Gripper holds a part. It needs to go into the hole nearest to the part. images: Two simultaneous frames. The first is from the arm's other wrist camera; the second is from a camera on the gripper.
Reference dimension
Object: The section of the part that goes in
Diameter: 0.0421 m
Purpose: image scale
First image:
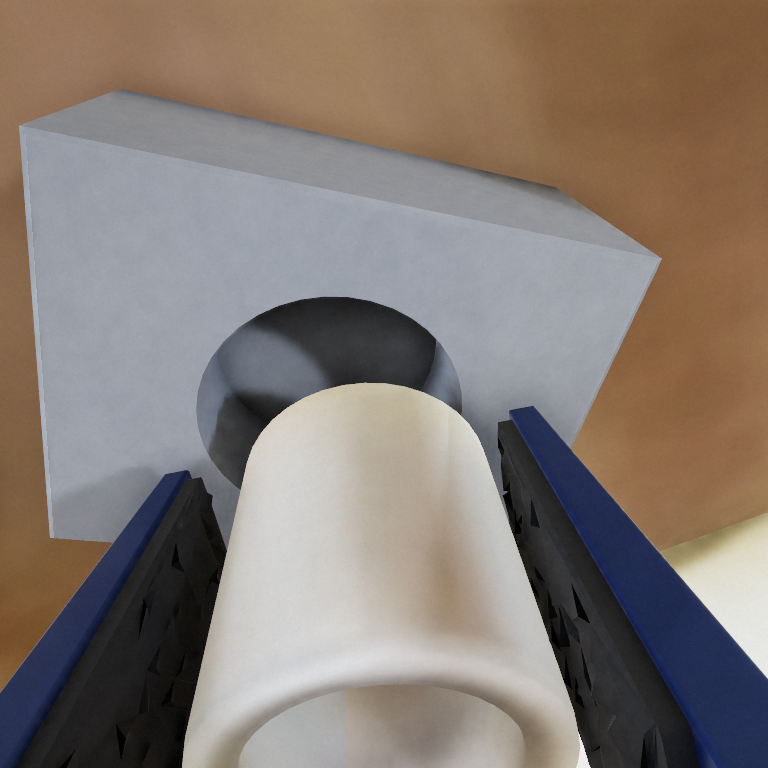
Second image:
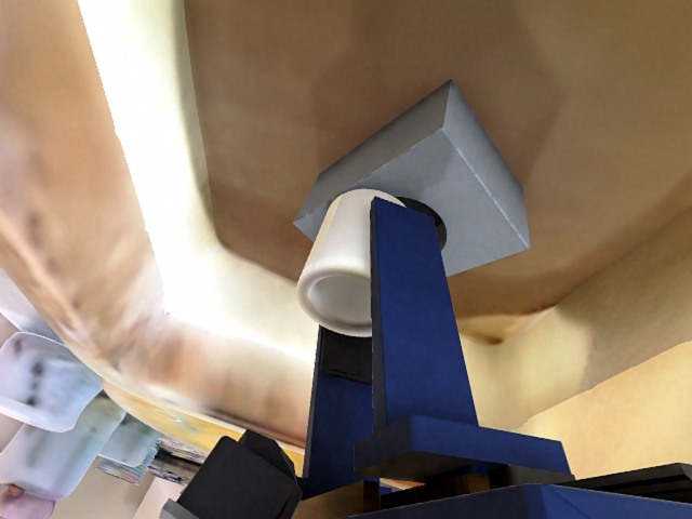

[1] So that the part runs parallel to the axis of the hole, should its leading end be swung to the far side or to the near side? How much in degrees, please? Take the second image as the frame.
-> near side, 2°
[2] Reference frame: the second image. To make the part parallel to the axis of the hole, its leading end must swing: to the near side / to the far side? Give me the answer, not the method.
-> near side
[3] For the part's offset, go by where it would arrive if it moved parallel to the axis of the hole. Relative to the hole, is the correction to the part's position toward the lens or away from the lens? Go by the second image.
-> Away from the lens
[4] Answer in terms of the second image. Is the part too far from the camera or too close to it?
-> Too close to the camera, by 1.2 mm.
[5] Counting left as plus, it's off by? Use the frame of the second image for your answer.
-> 14.5 mm
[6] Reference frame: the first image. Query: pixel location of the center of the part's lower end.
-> [367, 483]
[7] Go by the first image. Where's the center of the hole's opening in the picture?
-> [332, 418]
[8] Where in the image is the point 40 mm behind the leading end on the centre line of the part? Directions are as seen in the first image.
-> [380, 706]
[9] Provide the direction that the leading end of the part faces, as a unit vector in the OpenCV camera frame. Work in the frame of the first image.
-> [-0.06, -0.51, 0.86]
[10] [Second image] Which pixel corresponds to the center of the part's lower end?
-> [369, 225]
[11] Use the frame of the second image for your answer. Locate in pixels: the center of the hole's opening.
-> [399, 234]
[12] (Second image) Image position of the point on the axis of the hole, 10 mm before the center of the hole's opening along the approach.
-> [396, 248]
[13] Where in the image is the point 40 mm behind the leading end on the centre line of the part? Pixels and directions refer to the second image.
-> [352, 289]
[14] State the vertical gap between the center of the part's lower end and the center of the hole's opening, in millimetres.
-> 1.0 mm
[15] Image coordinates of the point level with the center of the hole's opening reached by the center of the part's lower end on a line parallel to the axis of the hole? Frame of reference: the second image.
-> [370, 224]
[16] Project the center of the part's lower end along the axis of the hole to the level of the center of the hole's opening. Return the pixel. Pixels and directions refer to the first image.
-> [366, 479]
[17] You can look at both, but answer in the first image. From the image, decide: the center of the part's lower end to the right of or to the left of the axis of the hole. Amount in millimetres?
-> right, 4.8 mm
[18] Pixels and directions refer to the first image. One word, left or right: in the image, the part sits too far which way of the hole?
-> right
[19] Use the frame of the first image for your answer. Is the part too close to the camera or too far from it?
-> Too far
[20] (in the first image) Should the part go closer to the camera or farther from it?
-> Closer
